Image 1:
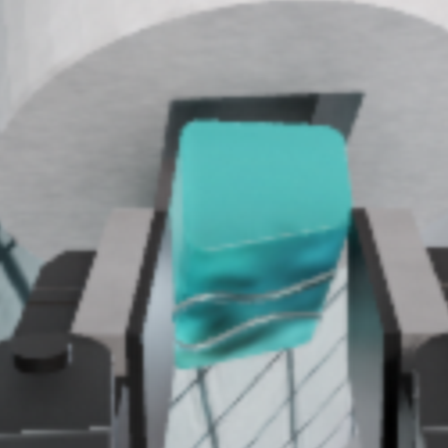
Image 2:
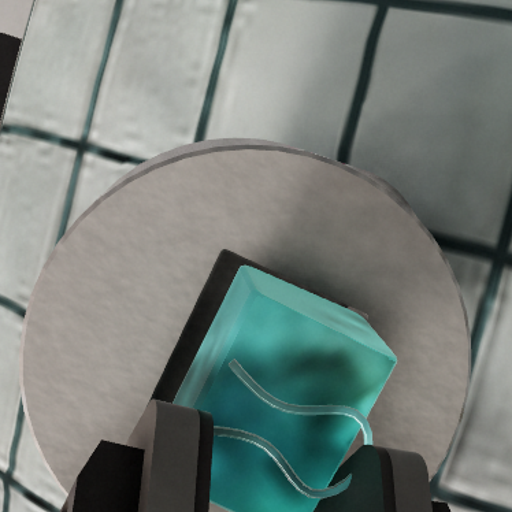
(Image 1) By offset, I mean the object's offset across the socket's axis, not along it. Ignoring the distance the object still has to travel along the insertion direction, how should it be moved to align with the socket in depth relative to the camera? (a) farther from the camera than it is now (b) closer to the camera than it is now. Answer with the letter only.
b
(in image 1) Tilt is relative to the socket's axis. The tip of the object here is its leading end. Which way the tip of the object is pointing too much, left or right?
It points too much to the right.
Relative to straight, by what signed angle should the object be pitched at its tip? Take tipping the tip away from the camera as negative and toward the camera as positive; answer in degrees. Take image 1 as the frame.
+4°
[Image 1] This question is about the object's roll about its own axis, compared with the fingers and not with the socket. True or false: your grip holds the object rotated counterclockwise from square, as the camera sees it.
False
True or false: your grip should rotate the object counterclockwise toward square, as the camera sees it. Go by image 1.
True
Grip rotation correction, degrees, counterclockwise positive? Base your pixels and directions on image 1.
+8°
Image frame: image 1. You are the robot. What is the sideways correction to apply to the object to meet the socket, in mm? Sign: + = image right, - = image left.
+1 mm
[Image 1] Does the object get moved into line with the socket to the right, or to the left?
right
